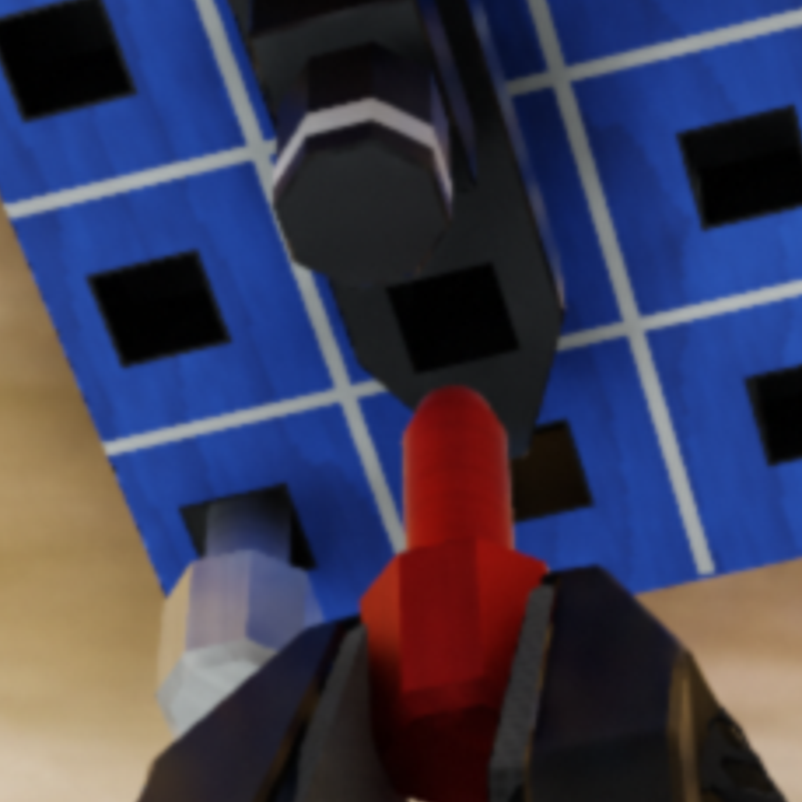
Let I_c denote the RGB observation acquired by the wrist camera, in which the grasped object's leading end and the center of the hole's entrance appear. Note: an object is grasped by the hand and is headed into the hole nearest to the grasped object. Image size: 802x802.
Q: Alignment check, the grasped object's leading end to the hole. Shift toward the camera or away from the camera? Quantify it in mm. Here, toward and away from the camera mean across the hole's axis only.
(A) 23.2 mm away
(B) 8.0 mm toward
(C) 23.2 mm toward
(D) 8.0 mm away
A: D

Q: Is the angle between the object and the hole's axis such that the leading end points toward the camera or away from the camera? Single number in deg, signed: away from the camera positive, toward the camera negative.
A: -9

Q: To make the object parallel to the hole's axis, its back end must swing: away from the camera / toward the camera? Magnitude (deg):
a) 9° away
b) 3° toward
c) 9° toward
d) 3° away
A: c

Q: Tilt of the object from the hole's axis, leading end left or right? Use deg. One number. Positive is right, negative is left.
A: -1

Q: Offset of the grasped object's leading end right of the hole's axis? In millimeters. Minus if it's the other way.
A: -0.2

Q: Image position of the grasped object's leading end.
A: (452, 406)

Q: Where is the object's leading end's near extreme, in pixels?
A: (451, 377)

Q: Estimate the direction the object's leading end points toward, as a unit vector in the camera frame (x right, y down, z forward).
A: [-0.01, -0.63, 0.78]

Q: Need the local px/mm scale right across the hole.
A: 14.5

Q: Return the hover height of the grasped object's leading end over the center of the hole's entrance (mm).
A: 21.2 mm

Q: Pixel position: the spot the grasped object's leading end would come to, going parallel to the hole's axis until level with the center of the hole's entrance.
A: (446, 221)

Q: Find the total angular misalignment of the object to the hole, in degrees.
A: 9°
